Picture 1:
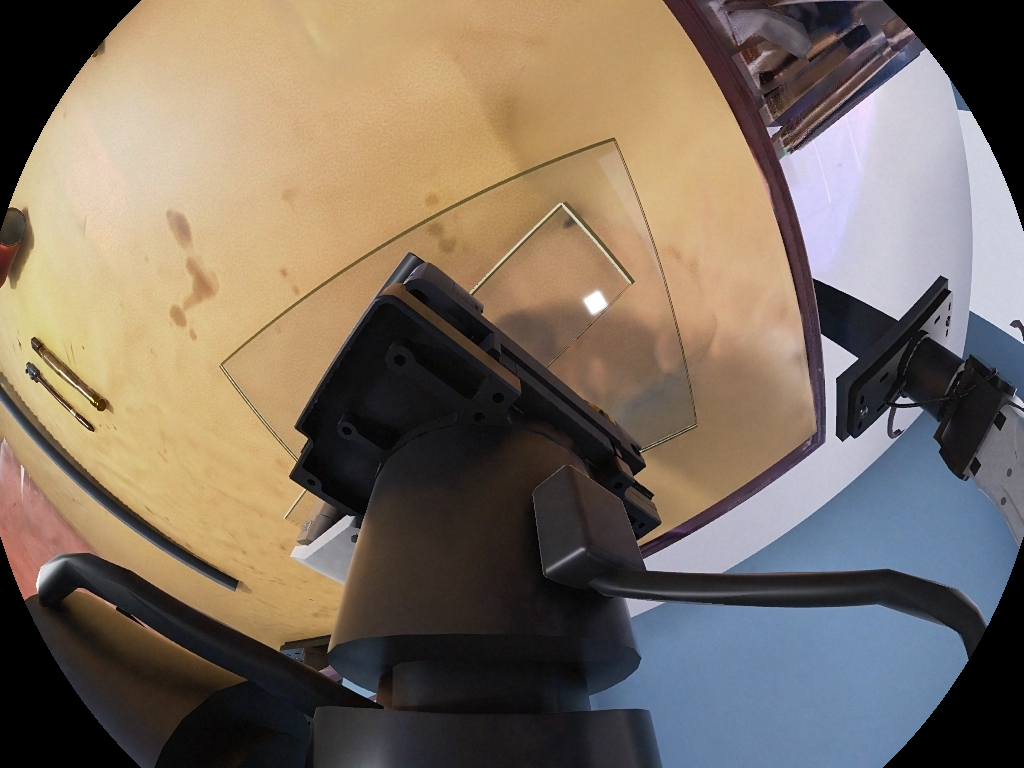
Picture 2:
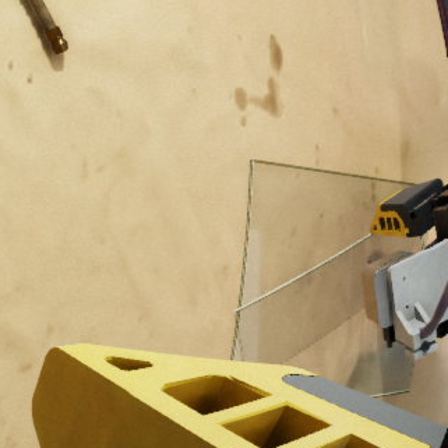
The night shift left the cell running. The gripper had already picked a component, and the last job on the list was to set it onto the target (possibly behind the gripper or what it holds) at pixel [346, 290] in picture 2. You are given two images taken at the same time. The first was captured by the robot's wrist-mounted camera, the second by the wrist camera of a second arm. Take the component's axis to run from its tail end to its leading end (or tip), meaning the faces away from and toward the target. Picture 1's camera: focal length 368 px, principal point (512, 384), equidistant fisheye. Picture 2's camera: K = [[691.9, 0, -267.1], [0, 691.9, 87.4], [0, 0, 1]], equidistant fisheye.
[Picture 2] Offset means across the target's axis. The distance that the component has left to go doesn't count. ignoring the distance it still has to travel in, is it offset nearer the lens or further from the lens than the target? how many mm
nearer the lens, 22.8 mm
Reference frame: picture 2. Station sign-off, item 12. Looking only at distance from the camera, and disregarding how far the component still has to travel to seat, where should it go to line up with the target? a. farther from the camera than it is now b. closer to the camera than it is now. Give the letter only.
a
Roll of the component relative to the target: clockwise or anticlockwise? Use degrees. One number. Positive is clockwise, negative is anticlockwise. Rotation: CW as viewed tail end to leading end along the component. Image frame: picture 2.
-20
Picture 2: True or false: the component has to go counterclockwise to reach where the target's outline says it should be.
False.
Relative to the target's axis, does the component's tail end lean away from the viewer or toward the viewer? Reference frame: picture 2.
Away
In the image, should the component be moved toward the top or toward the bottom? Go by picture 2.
Bottom
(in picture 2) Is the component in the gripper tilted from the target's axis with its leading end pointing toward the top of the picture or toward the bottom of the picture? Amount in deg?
Down, 3°
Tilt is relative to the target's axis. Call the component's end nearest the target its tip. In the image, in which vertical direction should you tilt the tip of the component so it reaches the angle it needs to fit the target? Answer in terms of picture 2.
Up
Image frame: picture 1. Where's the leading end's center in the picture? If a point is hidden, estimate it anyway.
(419, 427)
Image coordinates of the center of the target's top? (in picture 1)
(461, 398)
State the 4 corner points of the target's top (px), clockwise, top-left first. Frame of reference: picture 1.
(218, 364), (614, 136), (698, 426), (383, 546)
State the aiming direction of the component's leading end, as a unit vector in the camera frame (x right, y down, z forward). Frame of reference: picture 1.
[-0.09, -0.44, 0.90]
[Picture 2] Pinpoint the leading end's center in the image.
(345, 286)
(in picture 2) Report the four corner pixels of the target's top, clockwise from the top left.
(250, 158), (429, 185), (409, 392), (220, 416)
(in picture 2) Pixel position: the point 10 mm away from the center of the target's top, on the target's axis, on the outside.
(354, 290)
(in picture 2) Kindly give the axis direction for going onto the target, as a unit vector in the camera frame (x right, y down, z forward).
[0.00, 0.18, 0.98]
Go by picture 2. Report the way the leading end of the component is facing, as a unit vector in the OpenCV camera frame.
[-0.04, 0.23, 0.97]
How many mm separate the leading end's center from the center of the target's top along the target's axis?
17.4 mm
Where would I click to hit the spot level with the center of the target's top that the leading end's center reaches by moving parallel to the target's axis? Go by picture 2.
(330, 285)
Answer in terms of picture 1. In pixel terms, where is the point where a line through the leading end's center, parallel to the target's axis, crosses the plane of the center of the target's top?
(423, 409)
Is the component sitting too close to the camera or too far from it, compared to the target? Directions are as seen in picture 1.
Too far
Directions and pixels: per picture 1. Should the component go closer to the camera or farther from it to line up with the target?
Closer
